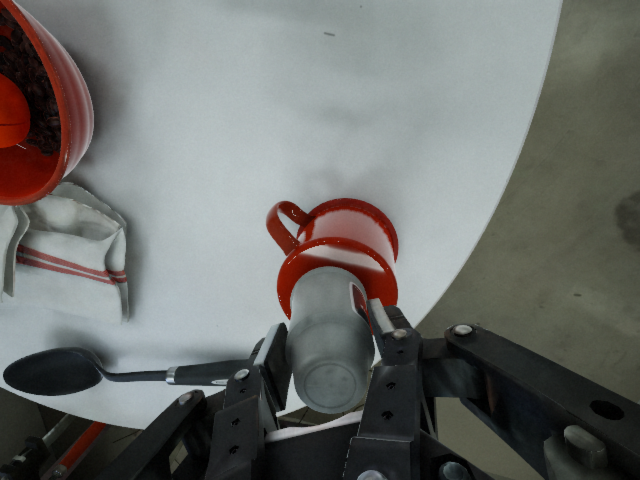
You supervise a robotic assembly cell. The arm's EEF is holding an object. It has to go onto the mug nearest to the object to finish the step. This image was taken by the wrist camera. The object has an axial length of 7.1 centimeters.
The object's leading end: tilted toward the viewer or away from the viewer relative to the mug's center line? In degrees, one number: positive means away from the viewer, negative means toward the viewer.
10

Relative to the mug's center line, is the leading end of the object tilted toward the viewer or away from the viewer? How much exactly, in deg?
away, 10 deg

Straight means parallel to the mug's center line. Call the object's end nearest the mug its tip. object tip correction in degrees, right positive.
6

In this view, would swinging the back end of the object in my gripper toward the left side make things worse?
No

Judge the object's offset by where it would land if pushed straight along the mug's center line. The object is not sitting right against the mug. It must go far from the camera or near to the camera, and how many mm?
Far from the camera, by 3.5 mm.

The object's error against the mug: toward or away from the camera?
Toward

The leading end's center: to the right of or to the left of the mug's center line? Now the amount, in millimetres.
left, 2.7 mm

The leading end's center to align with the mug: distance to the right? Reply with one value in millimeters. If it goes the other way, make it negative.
2.7
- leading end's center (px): (328, 301)
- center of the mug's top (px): (334, 296)
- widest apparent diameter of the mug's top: 120 px
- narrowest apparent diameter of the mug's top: 101 px
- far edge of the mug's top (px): (323, 342)
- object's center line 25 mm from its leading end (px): (328, 322)
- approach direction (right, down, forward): [0.17, -0.38, 0.91]
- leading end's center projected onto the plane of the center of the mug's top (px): (331, 291)
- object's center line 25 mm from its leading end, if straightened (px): (322, 328)
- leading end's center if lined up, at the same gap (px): (332, 307)
